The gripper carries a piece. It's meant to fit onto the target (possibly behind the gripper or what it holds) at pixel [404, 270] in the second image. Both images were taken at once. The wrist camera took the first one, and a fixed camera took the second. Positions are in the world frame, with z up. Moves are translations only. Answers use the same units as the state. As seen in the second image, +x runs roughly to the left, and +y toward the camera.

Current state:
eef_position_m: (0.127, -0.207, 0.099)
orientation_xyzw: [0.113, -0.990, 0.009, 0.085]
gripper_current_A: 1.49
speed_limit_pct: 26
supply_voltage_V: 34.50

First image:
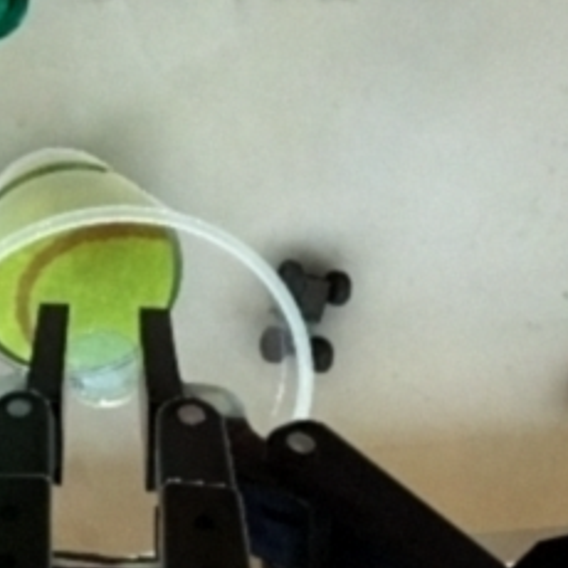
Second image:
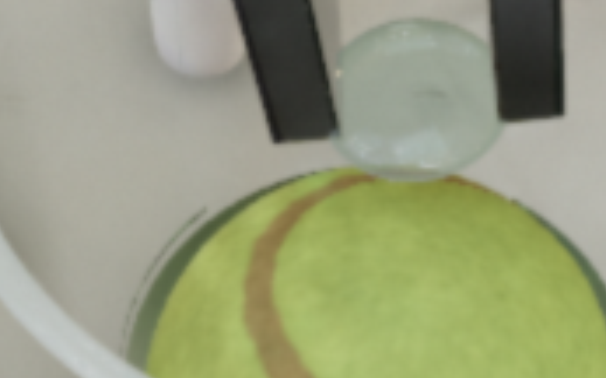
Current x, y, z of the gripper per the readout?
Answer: (0.127, -0.207, 0.099)
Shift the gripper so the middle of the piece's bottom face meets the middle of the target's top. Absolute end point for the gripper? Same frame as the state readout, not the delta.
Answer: (0.126, -0.204, 0.073)
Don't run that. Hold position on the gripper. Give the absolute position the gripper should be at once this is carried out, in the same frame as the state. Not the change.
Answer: (0.127, -0.207, 0.099)
